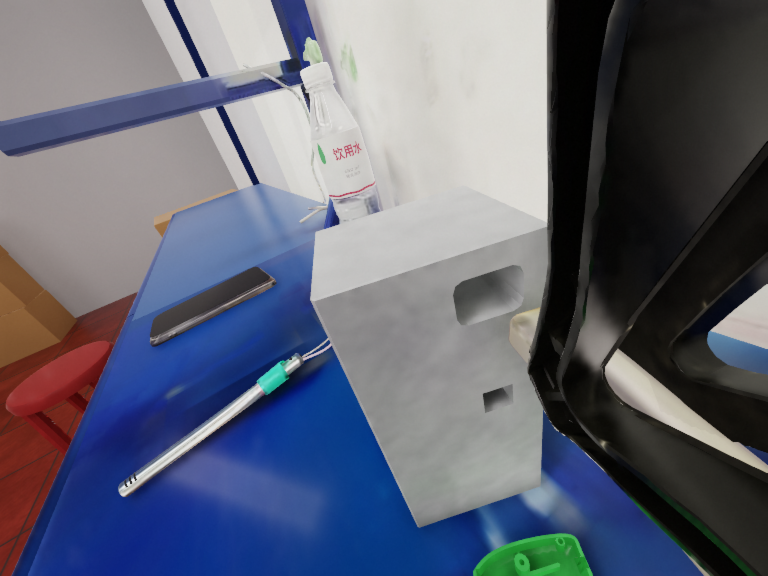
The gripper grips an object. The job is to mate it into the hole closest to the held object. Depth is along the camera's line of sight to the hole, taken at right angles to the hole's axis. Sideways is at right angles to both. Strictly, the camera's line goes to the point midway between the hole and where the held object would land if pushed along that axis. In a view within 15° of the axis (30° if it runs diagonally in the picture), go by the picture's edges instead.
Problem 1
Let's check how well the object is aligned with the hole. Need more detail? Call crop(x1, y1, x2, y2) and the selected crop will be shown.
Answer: crop(400, 190, 640, 430)
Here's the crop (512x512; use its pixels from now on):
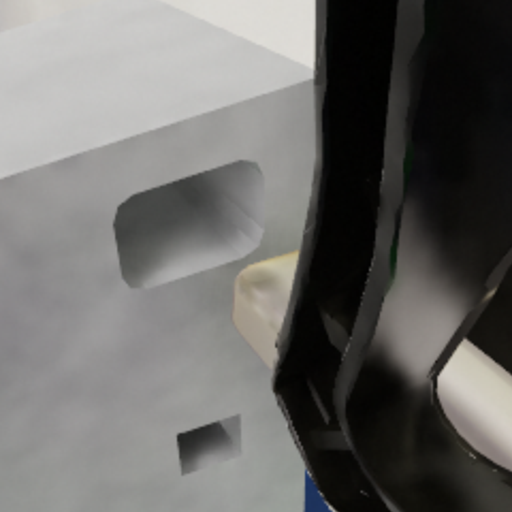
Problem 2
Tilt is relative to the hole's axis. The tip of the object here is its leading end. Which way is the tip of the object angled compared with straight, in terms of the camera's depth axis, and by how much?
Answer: Toward the camera, 5°
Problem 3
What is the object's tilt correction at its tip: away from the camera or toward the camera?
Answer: The tip needs 5° away from the camera.
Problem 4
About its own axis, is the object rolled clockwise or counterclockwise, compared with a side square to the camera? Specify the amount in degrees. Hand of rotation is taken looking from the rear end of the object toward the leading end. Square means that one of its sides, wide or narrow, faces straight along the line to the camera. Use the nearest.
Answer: 35° clockwise
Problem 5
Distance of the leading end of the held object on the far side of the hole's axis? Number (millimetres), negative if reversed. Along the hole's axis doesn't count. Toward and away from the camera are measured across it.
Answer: 8.4
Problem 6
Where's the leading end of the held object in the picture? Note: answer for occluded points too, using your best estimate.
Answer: (281, 277)
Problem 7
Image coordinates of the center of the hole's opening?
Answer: (191, 227)
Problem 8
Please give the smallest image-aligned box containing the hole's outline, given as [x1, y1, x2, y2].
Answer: [109, 152, 264, 296]
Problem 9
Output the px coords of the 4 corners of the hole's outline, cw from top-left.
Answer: (109, 202), (263, 152), (264, 250), (125, 296)
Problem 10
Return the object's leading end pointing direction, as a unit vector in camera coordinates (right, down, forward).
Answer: [-0.23, -0.53, 0.81]
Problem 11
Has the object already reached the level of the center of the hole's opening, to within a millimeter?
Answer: no
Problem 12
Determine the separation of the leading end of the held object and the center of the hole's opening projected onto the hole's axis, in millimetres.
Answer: 7.1
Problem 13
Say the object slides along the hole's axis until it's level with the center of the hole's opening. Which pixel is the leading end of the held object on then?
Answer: (247, 245)
